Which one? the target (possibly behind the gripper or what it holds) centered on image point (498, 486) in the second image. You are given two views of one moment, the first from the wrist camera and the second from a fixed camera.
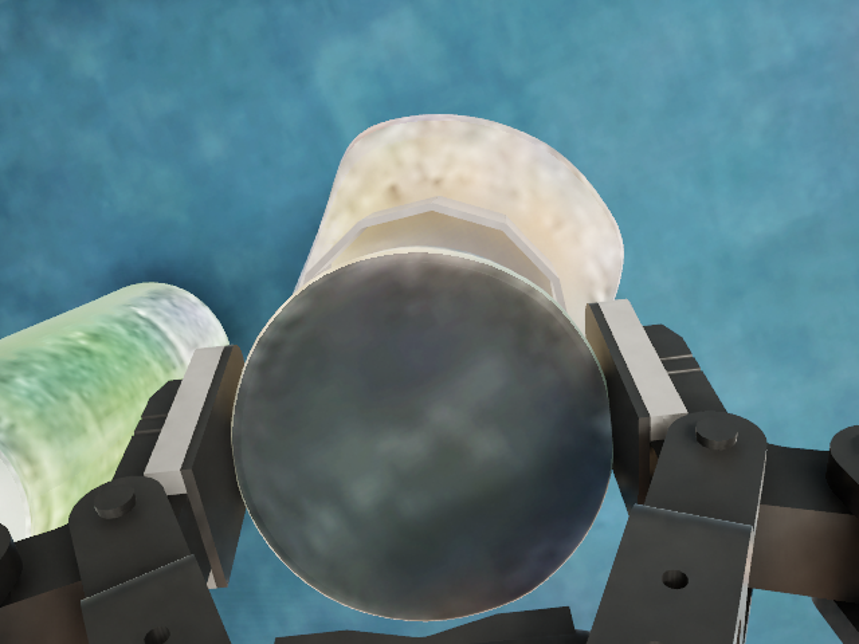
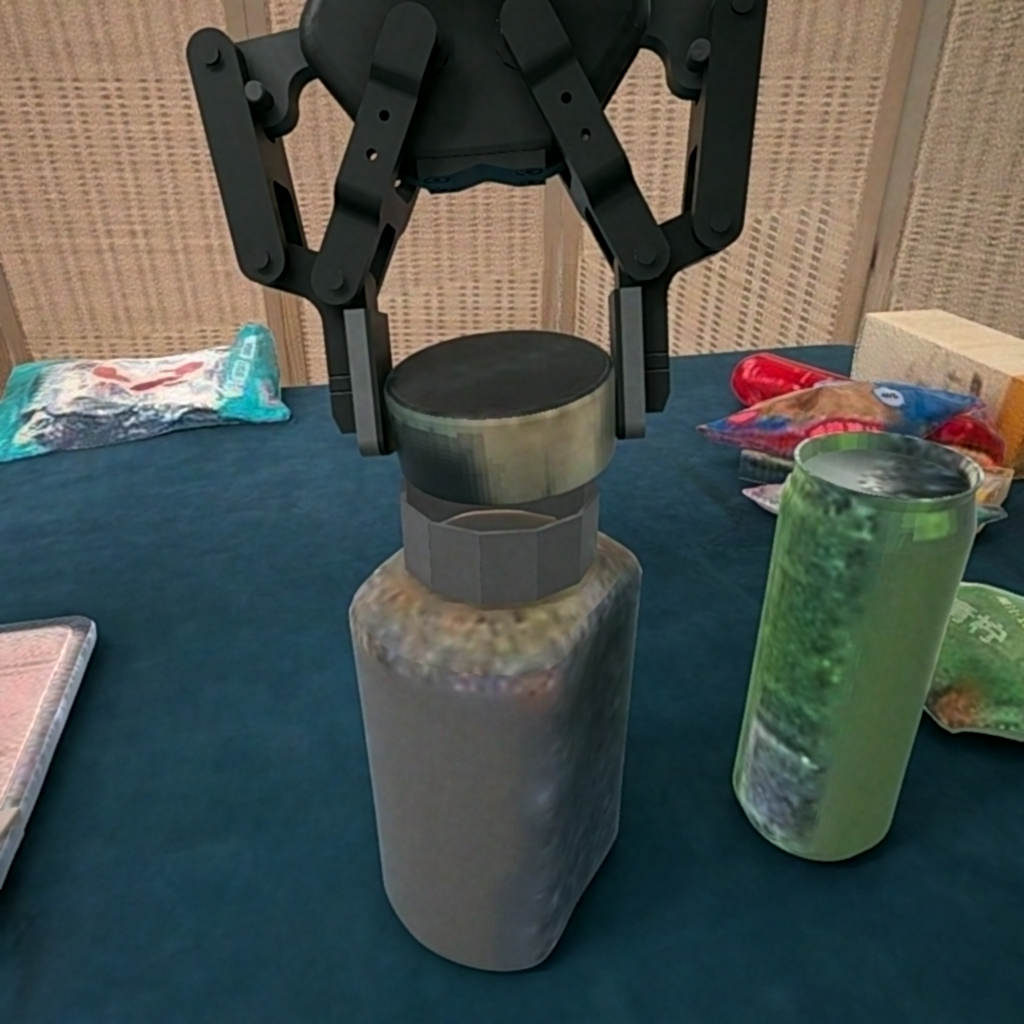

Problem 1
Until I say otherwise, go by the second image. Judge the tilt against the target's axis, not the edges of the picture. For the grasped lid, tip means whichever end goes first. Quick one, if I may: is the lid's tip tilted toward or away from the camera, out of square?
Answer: Away

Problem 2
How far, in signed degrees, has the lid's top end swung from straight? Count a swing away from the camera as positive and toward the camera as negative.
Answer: -5°

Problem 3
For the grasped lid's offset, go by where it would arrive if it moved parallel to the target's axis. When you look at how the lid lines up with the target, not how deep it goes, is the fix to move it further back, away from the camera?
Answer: No

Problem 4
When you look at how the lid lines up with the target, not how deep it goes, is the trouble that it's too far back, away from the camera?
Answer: Yes

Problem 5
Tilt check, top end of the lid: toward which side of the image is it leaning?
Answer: Left
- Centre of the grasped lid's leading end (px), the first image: (423, 408)
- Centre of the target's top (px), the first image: (430, 347)
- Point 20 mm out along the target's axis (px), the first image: (421, 375)
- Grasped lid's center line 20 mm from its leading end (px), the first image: (422, 434)
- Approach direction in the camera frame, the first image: [0.08, -0.21, 0.98]
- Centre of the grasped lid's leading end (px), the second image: (507, 449)
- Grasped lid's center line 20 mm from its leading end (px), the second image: (500, 383)
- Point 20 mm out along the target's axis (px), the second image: (497, 417)
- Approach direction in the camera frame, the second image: [0.00, 0.89, 0.46]
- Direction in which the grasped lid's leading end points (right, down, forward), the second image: [0.09, 0.84, 0.53]
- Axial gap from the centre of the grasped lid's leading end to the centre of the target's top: 6.9 mm
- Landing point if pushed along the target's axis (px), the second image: (507, 471)
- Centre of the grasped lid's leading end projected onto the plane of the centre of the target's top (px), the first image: (426, 397)

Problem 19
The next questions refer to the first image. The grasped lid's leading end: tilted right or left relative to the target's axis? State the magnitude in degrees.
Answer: Left, 3°

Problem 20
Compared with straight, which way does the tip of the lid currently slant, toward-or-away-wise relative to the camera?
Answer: Away from the camera

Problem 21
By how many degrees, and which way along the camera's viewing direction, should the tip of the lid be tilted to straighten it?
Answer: 6° toward the camera
